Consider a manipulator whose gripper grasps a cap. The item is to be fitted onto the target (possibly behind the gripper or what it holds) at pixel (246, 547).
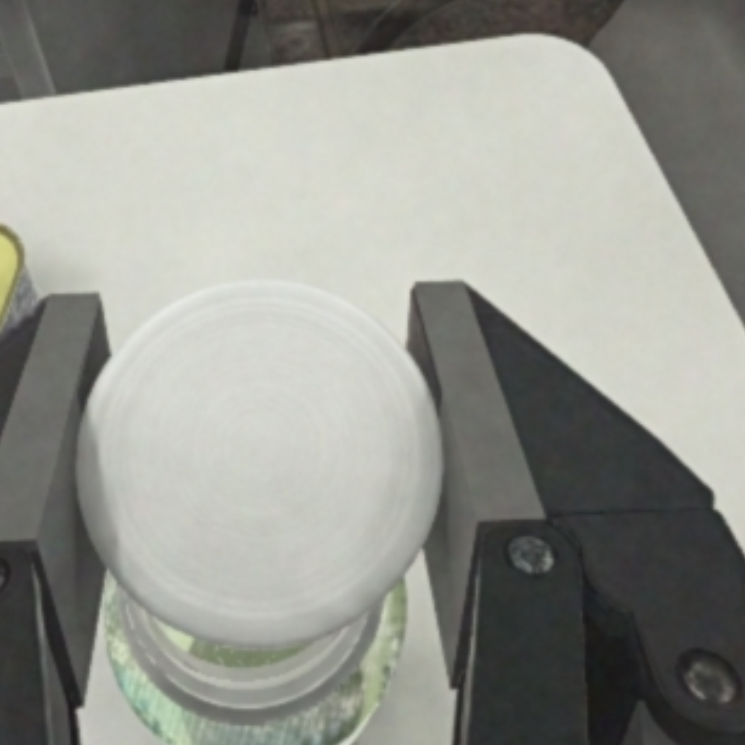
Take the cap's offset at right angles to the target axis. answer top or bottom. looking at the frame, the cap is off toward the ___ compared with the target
top
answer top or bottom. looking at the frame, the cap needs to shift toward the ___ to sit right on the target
bottom
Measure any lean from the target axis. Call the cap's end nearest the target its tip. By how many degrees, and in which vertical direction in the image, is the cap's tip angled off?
10° up
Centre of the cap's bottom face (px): (262, 465)
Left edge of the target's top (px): (124, 546)
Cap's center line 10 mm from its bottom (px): (260, 449)
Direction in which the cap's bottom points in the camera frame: [-0.02, 0.39, 0.92]
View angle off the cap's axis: 10 deg
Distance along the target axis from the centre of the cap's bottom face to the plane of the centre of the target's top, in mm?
Unclear when looking along the axis: about 21 to 35 mm. A look from the side would help.
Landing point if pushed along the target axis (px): (268, 531)
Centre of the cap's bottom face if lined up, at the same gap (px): (235, 484)
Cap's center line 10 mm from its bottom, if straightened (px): (260, 434)
